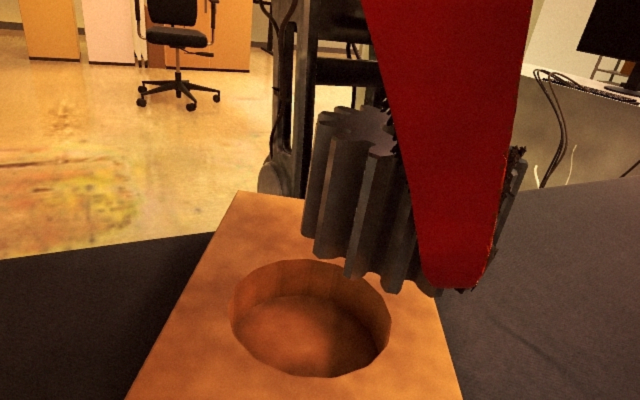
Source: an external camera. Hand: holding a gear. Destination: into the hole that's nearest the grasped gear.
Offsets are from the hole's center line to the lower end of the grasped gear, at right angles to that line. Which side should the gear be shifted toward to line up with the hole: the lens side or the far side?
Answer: the far side
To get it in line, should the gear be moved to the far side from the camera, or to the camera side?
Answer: To the far side from the camera, 1 mm.
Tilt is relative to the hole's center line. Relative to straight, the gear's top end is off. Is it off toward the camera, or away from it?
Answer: away
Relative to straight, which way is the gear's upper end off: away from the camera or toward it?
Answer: Its upper end is off away from the camera.
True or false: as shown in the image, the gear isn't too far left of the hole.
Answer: True
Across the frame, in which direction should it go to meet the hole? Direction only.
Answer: left
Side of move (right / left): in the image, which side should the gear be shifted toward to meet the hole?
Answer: Left
